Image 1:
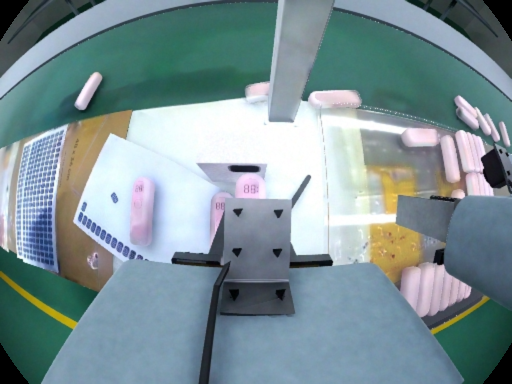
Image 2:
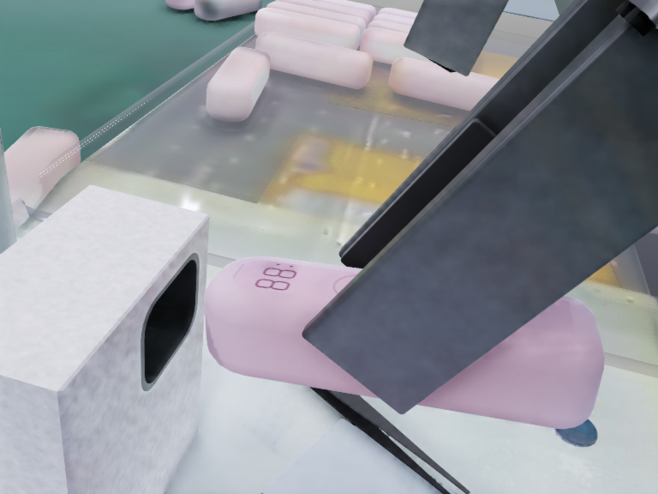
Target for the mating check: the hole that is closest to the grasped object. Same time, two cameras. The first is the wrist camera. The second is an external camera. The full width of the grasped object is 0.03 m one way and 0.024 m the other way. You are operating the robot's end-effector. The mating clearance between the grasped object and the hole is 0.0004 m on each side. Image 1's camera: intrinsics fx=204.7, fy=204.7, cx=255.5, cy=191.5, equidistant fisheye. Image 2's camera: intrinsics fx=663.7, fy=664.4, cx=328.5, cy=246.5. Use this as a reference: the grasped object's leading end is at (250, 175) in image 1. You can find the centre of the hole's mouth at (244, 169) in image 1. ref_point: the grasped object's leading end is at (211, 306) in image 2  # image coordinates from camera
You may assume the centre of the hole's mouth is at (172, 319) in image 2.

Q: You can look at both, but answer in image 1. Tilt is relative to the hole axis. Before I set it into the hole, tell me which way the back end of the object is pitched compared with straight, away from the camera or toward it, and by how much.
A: Toward the camera by 8°
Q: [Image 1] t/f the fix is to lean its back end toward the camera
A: false
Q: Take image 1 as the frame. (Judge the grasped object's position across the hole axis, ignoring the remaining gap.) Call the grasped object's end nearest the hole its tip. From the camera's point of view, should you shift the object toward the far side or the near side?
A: The far side
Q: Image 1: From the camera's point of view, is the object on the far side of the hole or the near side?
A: The near side
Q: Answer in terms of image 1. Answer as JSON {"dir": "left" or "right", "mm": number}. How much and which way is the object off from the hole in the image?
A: {"dir": "right", "mm": 6.9}
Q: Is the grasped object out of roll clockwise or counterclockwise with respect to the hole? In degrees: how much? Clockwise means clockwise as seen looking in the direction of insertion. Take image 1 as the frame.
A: Clockwise, 5°
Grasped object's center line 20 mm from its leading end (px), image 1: (250, 194)
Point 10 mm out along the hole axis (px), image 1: (244, 178)
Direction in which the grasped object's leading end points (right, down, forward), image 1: [0.02, -0.95, 0.30]
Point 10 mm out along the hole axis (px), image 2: (208, 329)
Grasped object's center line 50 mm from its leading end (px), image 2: (398, 335)
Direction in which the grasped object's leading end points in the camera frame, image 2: [-0.97, -0.12, 0.19]
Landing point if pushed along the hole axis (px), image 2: (183, 299)
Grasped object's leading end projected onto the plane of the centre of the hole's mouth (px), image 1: (250, 168)
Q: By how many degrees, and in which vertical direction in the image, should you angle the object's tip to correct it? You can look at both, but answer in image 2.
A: 6° up
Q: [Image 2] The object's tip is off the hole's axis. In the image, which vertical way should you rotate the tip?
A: Up
